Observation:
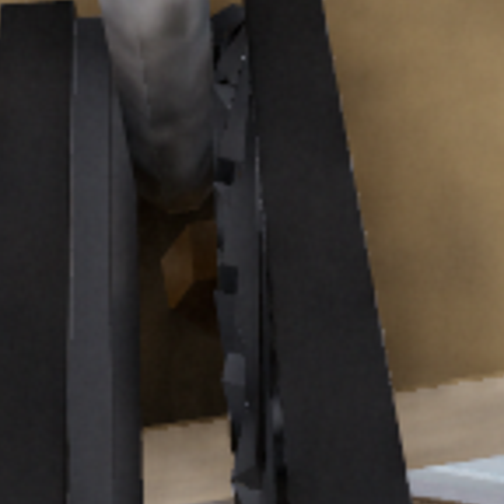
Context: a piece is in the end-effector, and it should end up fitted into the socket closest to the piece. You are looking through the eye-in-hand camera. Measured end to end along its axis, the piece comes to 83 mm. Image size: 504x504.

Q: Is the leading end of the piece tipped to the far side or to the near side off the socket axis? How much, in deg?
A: 1° to the near side
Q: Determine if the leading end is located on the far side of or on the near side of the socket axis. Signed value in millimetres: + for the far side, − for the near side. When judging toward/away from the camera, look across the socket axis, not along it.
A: 8.7
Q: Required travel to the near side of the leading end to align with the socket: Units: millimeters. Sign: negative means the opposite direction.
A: 8.7
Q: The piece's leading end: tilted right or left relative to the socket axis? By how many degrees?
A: 1° right
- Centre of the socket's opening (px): (223, 273)
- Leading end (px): (176, 178)
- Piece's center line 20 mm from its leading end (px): (163, 77)
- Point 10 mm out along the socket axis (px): (222, 234)
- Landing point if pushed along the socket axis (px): (178, 197)
